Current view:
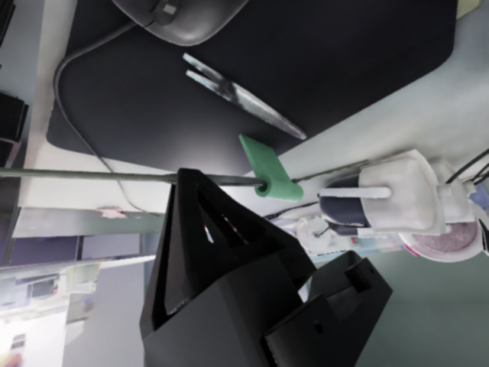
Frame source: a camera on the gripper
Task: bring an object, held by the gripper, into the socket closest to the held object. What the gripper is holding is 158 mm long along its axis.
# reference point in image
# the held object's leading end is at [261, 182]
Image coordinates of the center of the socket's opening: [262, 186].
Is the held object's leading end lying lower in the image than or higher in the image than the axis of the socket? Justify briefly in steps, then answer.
Leading end at [261, 182], socket at [262, 186]
Gap along the axis ≈ 1.9 mm
Pushed straight in, it lands at [263, 182]
Its miss has a component of 3.5 px up in the image
Scale that way ≈ 1.1 px/mm
Offset = 3.5 / 1.1 = 3.2 mm
Answer: higher
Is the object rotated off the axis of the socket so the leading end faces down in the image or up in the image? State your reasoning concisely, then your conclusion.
Leading end at [261, 182]
50 mm back along its center line: [218, 180]
If it were straight, that would be at [219, 172]
The difference has a component of 8.2 px down in the image
At about 1.37 px/mm, that's 8.2 / 1.37 = 6.0 mm
Its rear end leans asin(6.0 / 50) = 7° that way, so its leading end points up in the image
Answer: up
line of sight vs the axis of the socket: 39 deg
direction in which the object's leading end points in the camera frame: [0.69, 0.02, 0.73]
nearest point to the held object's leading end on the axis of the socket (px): [261, 185]
